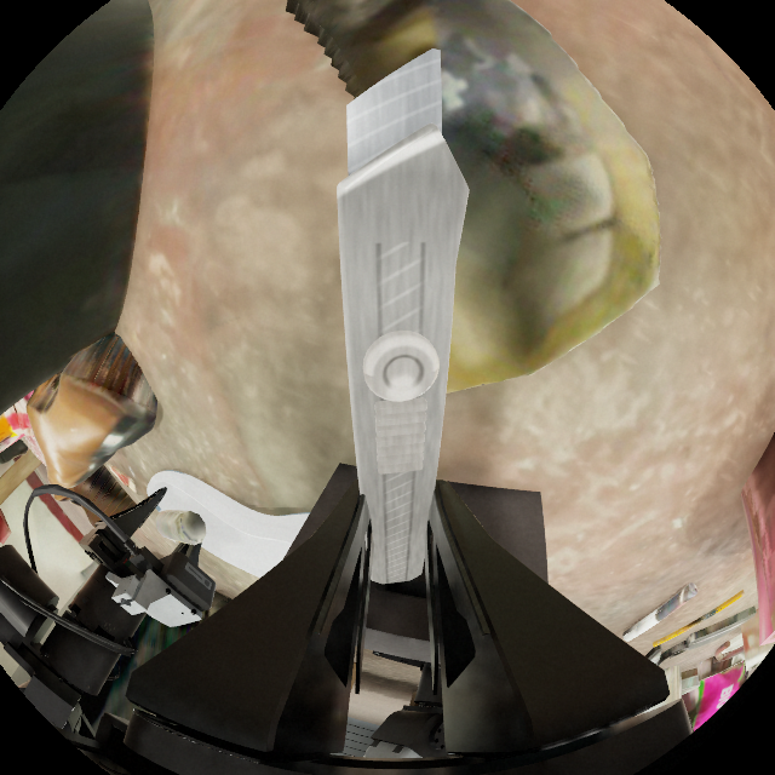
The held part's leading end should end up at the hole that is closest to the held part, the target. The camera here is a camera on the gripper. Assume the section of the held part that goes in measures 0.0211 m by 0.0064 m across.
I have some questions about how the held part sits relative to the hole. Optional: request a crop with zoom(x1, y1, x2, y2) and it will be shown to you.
zoom(340, 450, 520, 630)
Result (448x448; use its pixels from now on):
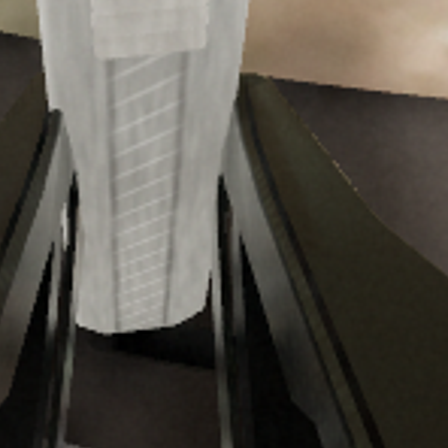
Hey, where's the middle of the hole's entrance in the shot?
(171, 342)
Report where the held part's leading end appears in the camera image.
(138, 316)
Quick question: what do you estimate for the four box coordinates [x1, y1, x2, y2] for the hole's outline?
[101, 312, 240, 373]
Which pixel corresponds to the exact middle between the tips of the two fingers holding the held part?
(143, 117)
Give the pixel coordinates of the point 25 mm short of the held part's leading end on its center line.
(140, 245)
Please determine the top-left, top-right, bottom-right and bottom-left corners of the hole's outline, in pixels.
(113, 312), (240, 336), (233, 373), (101, 347)
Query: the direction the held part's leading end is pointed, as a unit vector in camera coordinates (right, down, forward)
[0.01, 0.85, 0.53]
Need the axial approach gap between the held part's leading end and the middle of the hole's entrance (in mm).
3
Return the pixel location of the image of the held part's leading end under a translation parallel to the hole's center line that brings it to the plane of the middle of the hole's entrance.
(138, 322)
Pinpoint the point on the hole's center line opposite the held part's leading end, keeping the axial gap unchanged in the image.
(172, 336)
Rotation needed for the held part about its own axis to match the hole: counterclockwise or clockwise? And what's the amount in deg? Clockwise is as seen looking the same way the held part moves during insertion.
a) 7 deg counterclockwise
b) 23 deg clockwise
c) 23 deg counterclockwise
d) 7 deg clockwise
b
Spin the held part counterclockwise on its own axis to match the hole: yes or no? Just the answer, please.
No
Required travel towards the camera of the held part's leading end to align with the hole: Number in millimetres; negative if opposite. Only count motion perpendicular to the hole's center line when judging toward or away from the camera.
4
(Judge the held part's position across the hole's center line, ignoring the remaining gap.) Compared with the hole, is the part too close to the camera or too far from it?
Too far
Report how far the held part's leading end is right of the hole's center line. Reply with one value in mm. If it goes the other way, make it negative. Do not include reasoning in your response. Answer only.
-6
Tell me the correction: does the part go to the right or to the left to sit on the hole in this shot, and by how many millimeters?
To the right, 6 millimeters
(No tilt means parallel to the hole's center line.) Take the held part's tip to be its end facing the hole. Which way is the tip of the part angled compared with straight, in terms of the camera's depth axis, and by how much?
Away from the camera, 4°
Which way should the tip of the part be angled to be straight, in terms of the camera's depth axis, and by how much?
Toward the camera, 4°
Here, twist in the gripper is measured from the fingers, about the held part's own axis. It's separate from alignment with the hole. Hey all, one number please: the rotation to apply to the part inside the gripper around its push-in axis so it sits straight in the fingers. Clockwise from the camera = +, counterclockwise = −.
9°
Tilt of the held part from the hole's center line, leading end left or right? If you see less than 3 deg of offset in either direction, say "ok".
ok
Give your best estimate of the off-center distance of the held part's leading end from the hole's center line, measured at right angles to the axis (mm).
7
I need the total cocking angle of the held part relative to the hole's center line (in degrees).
4
